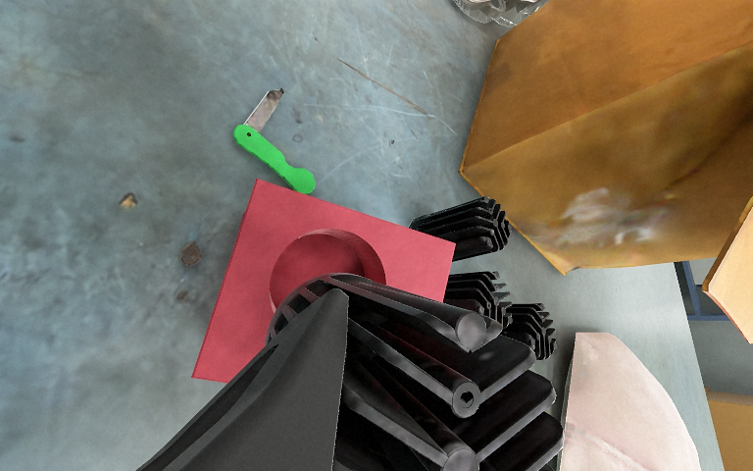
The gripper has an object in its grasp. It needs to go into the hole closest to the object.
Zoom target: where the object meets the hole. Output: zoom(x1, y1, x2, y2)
zoom(110, 31, 550, 471)
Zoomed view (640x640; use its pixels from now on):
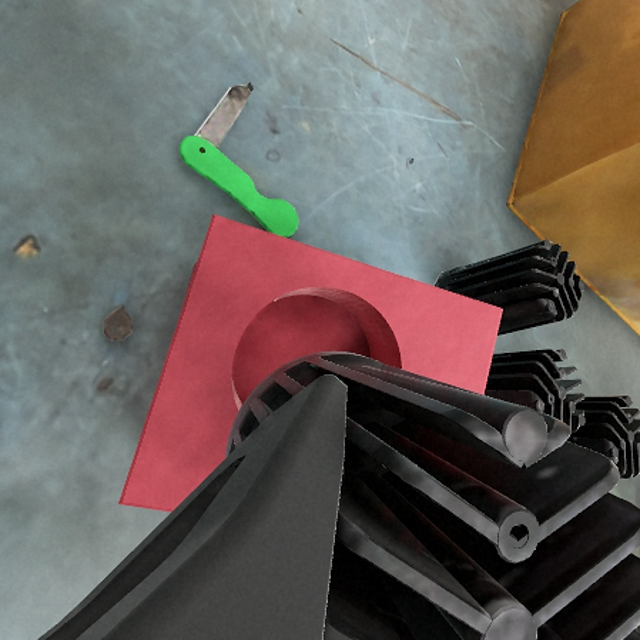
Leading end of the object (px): [331, 452]
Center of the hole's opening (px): [321, 371]
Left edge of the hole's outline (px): [231, 374]
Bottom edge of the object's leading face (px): [330, 557]
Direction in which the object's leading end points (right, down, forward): [-0.34, 0.07, 0.94]
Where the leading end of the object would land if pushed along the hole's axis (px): [311, 427]

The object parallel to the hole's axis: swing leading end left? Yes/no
No

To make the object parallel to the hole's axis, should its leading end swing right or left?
Right

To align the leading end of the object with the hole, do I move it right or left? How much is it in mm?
Right, 3 mm

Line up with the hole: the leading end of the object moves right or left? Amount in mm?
Right, 3 mm

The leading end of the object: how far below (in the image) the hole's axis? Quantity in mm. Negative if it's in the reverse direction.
17

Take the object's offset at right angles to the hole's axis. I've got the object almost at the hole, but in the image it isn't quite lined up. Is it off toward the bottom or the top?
bottom

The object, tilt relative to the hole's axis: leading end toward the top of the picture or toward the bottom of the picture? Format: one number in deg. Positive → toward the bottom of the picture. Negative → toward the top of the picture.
0
